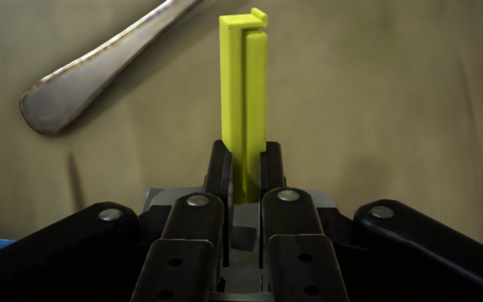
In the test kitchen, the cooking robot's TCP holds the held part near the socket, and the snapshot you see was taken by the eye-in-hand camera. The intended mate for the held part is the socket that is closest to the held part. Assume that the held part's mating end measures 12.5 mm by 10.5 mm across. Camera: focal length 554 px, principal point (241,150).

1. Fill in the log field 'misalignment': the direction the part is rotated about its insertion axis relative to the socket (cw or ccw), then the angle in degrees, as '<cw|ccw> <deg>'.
ccw 17
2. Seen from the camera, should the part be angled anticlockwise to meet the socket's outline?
No
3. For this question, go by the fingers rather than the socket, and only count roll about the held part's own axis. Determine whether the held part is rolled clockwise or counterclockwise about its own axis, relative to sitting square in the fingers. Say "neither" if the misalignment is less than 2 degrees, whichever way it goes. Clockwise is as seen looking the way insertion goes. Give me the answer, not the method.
Counterclockwise
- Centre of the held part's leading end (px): (243,198)
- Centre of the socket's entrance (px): (238,237)
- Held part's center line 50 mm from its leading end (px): (242,34)
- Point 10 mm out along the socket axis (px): (242,210)
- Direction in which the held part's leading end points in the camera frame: [0.01, 0.91, 0.42]
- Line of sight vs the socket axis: 56 degrees
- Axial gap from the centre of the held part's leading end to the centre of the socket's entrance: 13.8 mm
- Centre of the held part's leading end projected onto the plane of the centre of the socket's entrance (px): (238,236)
